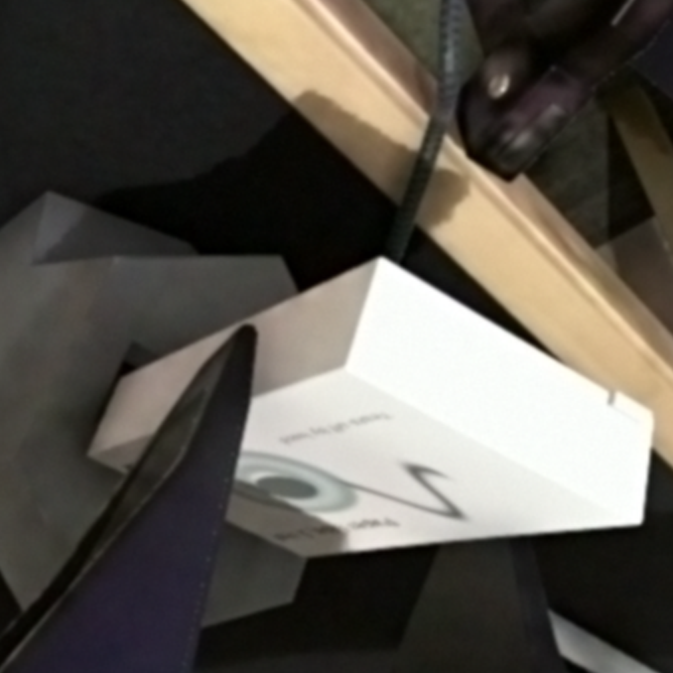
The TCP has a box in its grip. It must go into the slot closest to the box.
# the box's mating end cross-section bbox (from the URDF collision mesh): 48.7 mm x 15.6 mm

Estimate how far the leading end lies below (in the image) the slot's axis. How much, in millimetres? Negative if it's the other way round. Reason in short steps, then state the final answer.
Leading end at [213, 469], slot at [208, 434]
Gap along the axis ≈ 7.4 mm
Pushed straight in, it lands at [191, 466]
Its miss has a component of 33.7 px toward the bottom of the picture
Scale that way ≈ 5.34 px/mm
Offset = 33.7 / 5.34 = 6.3 mm
Answer: 6.3

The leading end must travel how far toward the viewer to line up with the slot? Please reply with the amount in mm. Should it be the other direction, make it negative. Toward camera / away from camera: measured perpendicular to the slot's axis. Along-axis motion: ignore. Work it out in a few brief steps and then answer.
Leading end at [213, 469], slot at [208, 434]
Gap along the axis ≈ 7.4 mm
Pushed straight in, it lands at [191, 466]
Its miss has a component of 11.8 px toward the viewer
Scale that way ≈ 4.15 px/mm
Offset = 11.8 / 4.15 = 2.8 mm
Answer: -2.8

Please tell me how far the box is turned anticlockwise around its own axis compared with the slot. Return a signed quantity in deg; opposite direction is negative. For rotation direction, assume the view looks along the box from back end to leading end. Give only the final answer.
-1

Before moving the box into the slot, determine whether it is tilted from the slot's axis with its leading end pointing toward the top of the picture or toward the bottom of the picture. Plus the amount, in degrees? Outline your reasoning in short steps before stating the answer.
Leading end at [213, 469]
50 mm back along its center line: [357, 431]
If it were straight, that would be at [399, 495]
The difference has a component of 58.3 px toward the top of the picture
At about 6.73 px/mm, that's 58.3 / 6.73 = 8.7 mm
Its back end leans asin(8.7 / 50) = 10° that way, so its leading end points toward the bottom of the picture
Answer: 10 deg down

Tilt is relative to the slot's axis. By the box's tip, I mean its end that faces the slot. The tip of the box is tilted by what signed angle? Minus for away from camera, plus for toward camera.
-10°

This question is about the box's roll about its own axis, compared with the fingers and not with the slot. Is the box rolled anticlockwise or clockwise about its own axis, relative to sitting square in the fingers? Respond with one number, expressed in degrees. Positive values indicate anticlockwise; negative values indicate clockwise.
2
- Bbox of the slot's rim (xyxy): [93, 339, 306, 522]
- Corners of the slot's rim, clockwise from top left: [131, 339], [306, 446], [279, 522], [93, 421]
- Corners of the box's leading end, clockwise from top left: [120, 376], [326, 481], [304, 559], [85, 456]
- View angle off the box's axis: 27 deg
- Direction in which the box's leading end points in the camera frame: [-0.55, 0.38, 0.75]
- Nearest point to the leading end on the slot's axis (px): [230, 436]
